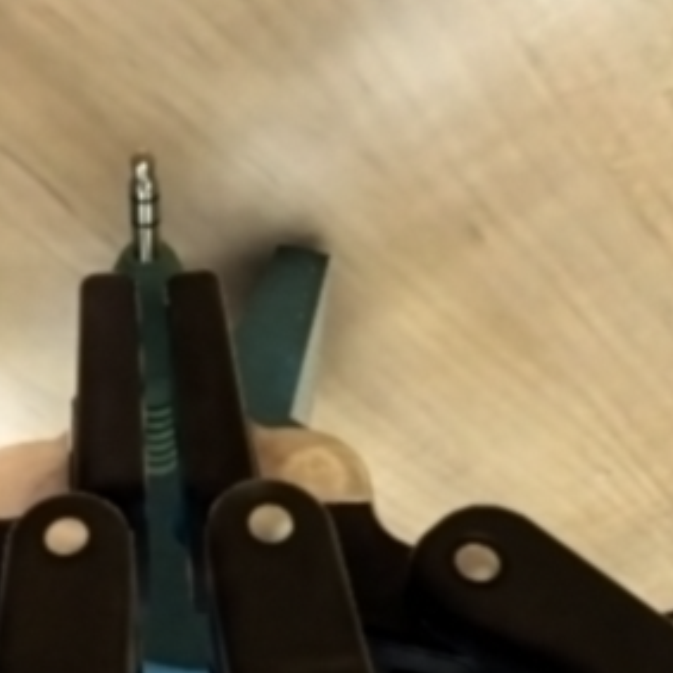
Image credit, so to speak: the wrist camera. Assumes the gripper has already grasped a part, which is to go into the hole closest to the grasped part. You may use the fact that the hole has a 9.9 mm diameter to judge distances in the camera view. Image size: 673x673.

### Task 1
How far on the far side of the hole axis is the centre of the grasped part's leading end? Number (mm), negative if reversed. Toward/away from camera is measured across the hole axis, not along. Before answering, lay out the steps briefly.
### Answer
Leading end at (157, 459), hole at (203, 521)
Gap along the axis ≈ 8.6 mm
Pushed straight in, it lands at (158, 496)
Its miss has a component of 25.4 px further from the camera
Scale that way ≈ 5.8 px/mm
Offset = 25.4 / 5.8 = 4.4 mm
Final answer: 4.4
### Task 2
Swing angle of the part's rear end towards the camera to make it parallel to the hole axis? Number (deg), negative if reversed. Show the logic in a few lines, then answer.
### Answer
If it were straight, the part would be seen about 37° from end-on
It's seen about 43° from end-on
Its rear end leans 43 - 37 = 6° further from the camera, so its leading end points nearer to the camera
Final answer: 6
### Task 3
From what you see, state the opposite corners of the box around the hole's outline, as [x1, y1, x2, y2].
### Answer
[168, 492, 239, 551]
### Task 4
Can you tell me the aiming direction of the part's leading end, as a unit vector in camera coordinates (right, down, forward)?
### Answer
[0.05, 0.75, 0.66]
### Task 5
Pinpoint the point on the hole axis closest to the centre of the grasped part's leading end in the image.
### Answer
(204, 485)
